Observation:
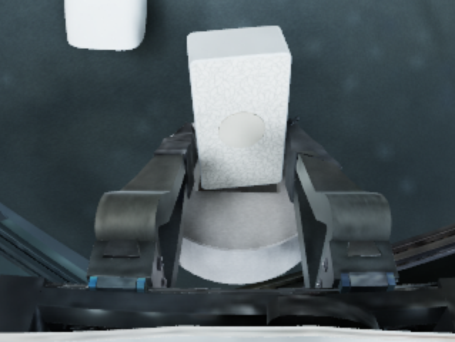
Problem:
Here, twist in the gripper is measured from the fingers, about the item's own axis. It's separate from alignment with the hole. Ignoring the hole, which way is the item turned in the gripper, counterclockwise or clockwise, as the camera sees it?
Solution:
It's turned counterclockwise in the gripper.
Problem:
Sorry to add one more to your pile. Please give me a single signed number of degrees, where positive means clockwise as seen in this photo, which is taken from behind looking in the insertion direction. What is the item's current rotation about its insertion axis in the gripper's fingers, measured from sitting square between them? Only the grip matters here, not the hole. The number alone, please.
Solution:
-7
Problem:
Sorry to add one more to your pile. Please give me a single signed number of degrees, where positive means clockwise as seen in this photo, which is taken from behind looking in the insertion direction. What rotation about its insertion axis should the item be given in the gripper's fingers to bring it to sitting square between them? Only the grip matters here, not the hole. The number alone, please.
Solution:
7
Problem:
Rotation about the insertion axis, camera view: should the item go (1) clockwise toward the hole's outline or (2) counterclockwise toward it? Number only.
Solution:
1
